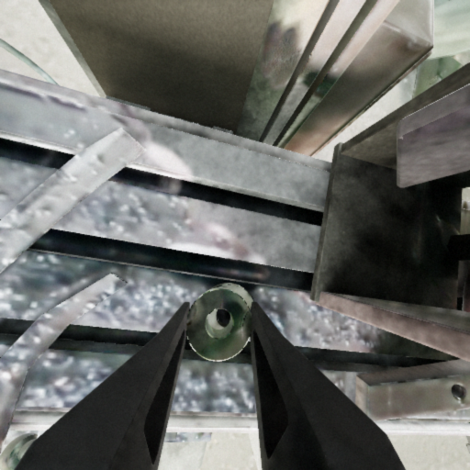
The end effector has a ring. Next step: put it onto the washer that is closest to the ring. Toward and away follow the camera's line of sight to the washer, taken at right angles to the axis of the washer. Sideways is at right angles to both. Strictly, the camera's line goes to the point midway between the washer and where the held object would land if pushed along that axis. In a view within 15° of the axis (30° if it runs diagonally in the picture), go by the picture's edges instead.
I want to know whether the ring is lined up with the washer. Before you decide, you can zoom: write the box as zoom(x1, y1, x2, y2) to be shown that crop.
zoom(150, 240, 280, 370)
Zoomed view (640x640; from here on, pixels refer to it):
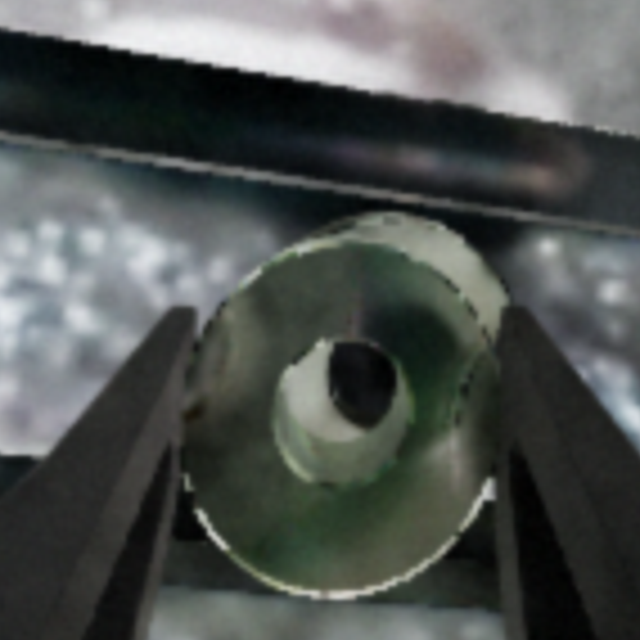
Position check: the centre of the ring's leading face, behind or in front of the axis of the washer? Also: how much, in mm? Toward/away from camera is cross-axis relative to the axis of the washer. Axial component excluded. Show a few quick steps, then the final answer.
Leading end at (341, 379), washer at (385, 370)
Gap along the axis ≈ 8.8 mm
Pushed straight on, it lands at (335, 360)
Its miss has a component of 29.6 px toward the viewer
Scale that way ≈ 6.51 px/mm
Offset = 29.6 / 6.51 = 4.5 mm
=> In front, 4.5 mm
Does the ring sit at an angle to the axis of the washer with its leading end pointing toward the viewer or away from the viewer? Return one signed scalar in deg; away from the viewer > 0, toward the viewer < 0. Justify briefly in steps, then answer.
If it were straight, the ring would be seen about 19° from end-on
It's seen about 10° from end-on
Its back end leans 19 - 10 = 9° toward the viewer, so its leading end points away from the viewer
=> 9
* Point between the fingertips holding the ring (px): (347, 339)
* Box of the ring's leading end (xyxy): [199, 235, 478, 535]
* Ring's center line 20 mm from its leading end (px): (343, 410)
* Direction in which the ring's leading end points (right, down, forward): [-0.10, 0.25, 0.96]
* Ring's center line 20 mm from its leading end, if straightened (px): (356, 435)
